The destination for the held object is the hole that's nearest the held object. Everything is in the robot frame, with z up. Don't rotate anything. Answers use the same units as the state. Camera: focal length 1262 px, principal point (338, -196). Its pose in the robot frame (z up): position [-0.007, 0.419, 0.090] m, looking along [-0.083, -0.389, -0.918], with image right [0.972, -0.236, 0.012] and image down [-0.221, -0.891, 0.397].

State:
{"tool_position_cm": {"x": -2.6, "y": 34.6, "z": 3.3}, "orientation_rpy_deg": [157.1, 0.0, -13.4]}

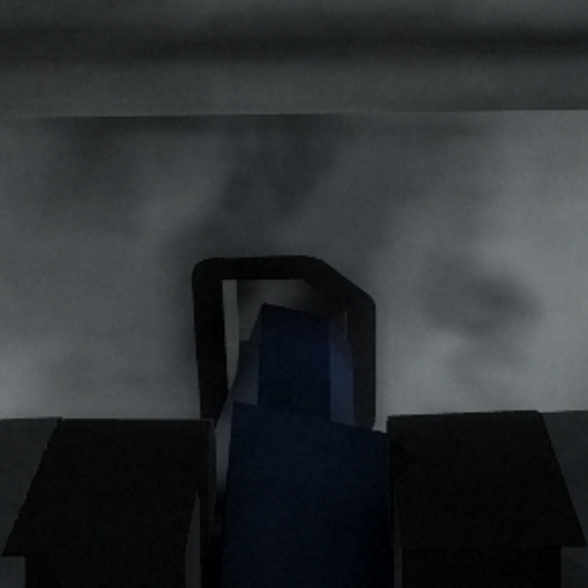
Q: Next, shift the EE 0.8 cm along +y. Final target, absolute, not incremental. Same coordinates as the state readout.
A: {"x": -2.6, "y": 35.4, "z": 3.3}
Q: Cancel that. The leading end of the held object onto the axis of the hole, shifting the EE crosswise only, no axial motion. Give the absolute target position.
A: {"x": -2.6, "y": 34.6, "z": 3.3}
